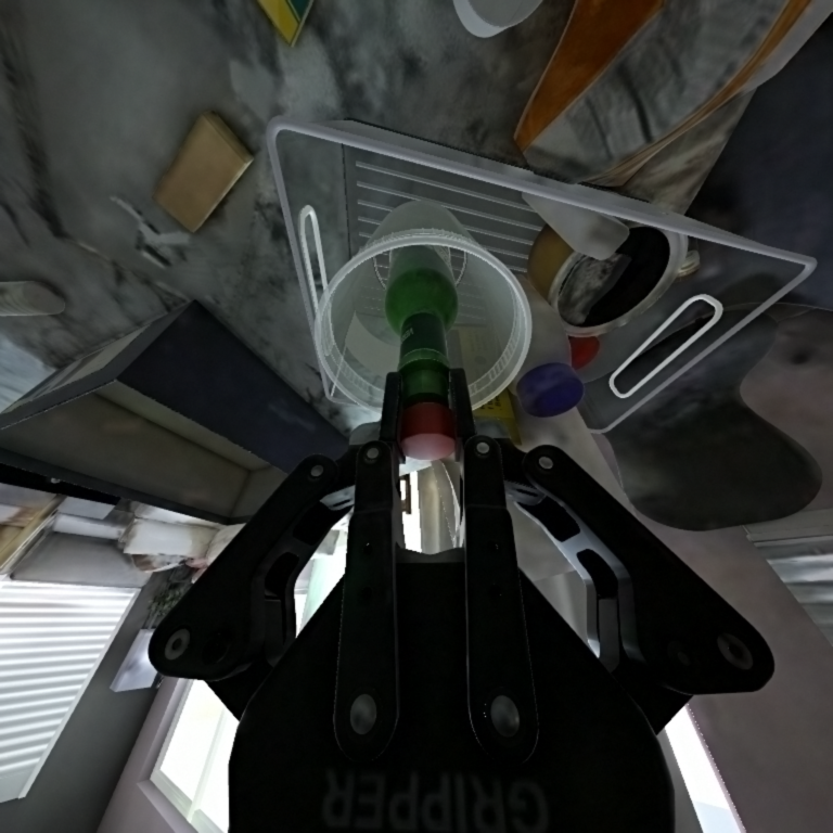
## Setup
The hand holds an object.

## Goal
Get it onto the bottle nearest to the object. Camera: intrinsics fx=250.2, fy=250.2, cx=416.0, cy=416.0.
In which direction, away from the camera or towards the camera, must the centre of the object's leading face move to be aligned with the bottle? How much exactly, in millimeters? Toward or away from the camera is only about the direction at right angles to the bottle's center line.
3.7 mm towards

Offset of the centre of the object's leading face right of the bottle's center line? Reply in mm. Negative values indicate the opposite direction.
+0.7

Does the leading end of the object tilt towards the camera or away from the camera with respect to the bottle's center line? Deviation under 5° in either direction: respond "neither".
neither

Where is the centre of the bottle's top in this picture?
(425, 408)

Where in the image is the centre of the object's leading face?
(427, 419)

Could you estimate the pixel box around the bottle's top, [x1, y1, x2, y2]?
[401, 392, 448, 422]

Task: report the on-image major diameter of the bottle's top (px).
47

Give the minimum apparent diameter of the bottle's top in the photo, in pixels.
31

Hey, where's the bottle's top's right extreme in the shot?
(449, 407)

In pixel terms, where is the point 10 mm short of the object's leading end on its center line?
(428, 438)

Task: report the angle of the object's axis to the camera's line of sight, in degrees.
54

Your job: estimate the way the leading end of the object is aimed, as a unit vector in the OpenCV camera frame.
[0.00, -0.80, 0.60]

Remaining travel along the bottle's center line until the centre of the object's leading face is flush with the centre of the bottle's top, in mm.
2.8 mm

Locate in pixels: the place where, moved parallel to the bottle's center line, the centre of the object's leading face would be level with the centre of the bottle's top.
(427, 414)
